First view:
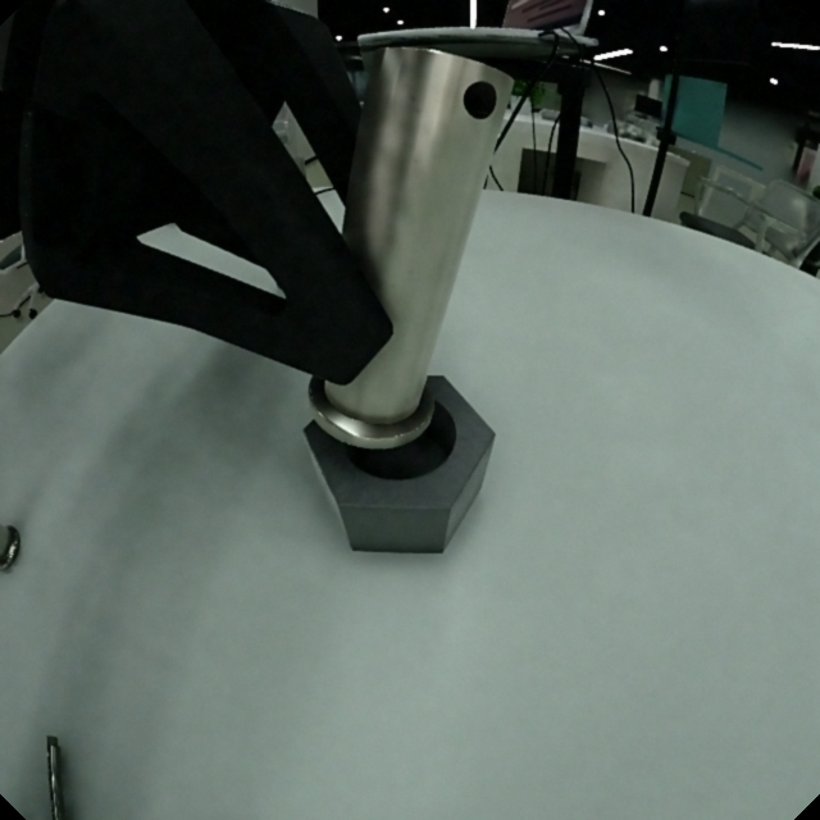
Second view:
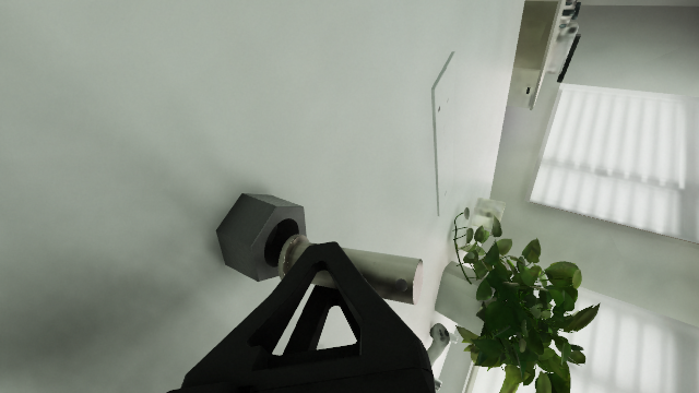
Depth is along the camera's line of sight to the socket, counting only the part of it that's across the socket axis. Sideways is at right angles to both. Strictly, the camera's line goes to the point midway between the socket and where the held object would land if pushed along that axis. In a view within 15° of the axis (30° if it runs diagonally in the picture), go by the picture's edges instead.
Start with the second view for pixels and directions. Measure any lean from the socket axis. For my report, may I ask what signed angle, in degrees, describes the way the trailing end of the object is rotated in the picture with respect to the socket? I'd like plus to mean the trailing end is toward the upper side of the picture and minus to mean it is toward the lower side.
+12°
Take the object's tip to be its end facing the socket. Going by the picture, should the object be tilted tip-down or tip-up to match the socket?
tip-up
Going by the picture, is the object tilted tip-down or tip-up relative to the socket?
tip-down
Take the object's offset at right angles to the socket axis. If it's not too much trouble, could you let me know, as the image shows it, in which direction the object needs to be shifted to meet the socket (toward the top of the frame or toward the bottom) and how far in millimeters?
Toward the top of the frame, 5.6 mm
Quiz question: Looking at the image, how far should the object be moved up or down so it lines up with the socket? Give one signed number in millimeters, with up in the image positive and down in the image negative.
+5.6 mm
